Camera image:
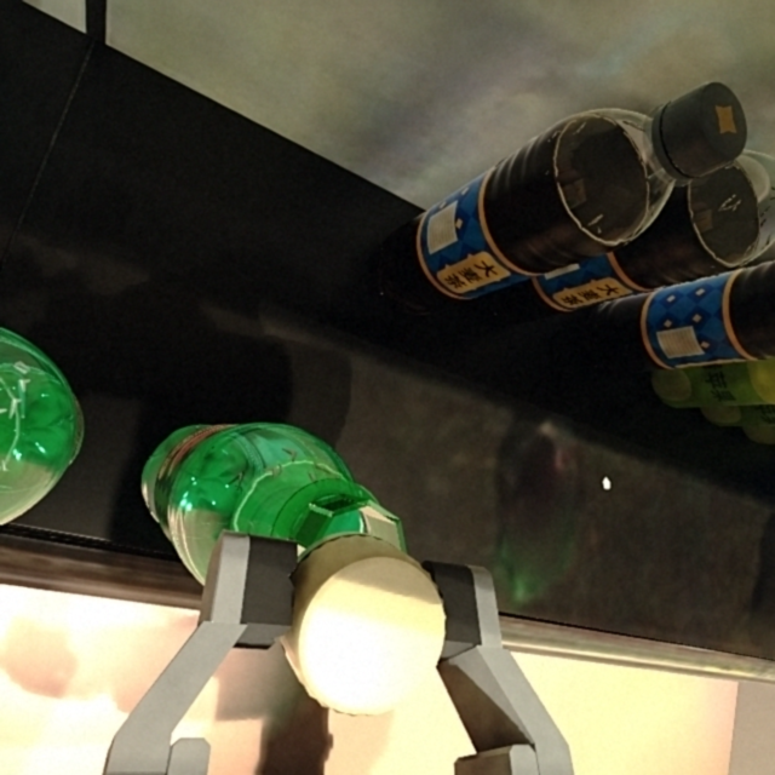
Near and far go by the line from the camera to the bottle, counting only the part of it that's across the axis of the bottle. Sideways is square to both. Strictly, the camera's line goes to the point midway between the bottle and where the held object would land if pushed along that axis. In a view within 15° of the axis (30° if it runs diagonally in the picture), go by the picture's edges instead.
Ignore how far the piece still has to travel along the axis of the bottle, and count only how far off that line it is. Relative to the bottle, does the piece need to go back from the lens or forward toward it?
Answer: Back from the lens, 1.1 mm.

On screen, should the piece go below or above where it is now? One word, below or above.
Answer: above

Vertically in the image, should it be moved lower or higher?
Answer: Higher

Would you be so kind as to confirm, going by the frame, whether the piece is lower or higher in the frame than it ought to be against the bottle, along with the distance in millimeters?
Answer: Lower, 10.2 mm

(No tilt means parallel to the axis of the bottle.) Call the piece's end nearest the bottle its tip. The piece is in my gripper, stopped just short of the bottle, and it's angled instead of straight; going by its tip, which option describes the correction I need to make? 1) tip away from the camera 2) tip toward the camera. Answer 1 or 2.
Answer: 2

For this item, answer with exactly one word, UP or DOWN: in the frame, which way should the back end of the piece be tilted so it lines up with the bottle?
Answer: UP

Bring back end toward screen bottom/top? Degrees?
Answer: Toward screen top, 5°
